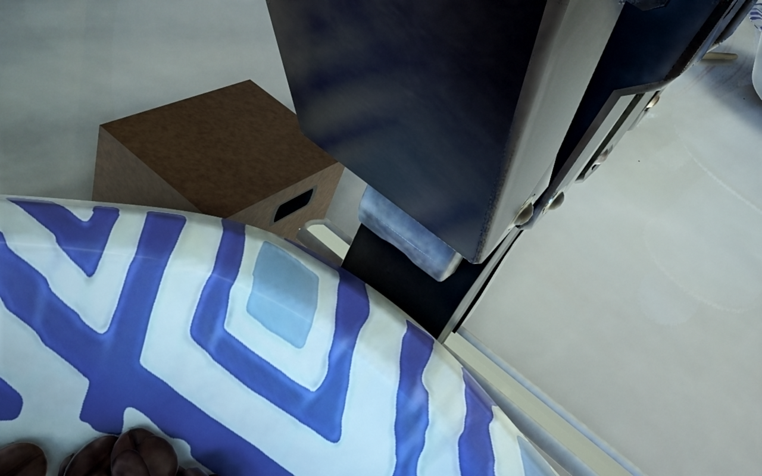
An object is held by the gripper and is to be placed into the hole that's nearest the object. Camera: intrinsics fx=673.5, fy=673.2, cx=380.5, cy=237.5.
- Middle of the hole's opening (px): (294, 205)
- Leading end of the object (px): (306, 224)
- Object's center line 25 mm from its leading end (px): (400, 302)
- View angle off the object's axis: 69°
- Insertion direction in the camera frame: [-0.76, -0.60, 0.26]
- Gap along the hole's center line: 8 mm
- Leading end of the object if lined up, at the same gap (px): (320, 226)
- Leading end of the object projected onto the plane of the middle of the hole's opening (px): (279, 201)
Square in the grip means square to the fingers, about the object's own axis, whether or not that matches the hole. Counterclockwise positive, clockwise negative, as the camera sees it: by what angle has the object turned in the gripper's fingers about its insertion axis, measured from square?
-10°
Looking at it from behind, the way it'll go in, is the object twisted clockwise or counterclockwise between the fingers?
clockwise
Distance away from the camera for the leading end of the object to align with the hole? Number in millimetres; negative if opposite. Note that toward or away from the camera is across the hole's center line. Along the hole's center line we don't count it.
7
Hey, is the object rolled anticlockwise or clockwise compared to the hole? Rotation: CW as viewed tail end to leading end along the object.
Clockwise
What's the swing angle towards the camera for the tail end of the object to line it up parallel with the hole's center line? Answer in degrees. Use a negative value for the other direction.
-1
